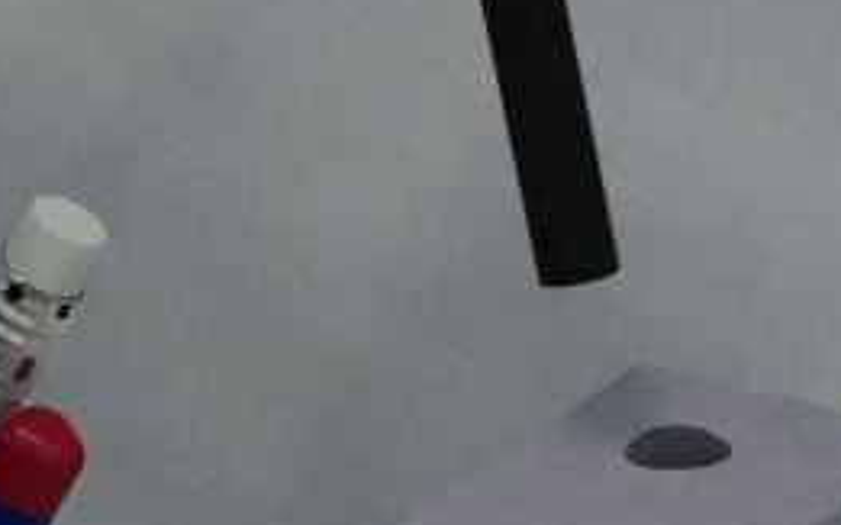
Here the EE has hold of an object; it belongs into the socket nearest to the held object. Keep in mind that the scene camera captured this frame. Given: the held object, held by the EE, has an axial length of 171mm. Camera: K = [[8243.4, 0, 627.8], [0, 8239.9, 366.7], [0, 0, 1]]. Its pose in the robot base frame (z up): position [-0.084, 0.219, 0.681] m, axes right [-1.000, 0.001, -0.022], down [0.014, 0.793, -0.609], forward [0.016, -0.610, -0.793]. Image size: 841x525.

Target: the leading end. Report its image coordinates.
(579, 272)

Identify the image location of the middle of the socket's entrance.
(677, 448)

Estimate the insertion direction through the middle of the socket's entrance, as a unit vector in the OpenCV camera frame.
[0.02, 0.91, 0.42]

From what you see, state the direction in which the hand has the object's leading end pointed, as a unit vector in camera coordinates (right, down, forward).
[0.19, 0.92, 0.34]

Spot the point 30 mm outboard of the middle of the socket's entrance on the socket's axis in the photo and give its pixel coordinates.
(671, 133)

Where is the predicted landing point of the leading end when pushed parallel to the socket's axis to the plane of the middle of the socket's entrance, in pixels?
(583, 453)

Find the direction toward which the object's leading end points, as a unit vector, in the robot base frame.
[-0.17, 0.53, -0.83]

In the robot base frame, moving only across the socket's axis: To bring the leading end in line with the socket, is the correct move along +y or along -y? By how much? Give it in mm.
1 mm -y

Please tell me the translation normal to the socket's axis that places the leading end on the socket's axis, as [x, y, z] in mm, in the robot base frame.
[-8.2, -0.7, -0.4]

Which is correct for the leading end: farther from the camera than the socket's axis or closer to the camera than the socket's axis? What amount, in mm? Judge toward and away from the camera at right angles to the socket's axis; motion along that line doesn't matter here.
1 mm closer

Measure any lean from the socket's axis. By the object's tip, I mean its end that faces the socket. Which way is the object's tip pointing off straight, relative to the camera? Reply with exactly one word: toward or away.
toward

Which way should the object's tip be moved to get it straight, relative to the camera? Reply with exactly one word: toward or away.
away

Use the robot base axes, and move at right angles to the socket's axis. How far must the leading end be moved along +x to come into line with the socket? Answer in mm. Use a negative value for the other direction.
-8

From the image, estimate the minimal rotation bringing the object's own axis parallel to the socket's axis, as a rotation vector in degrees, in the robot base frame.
[-4, -9, -5]

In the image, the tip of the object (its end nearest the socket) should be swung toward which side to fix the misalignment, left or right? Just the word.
left

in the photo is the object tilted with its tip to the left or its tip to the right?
right
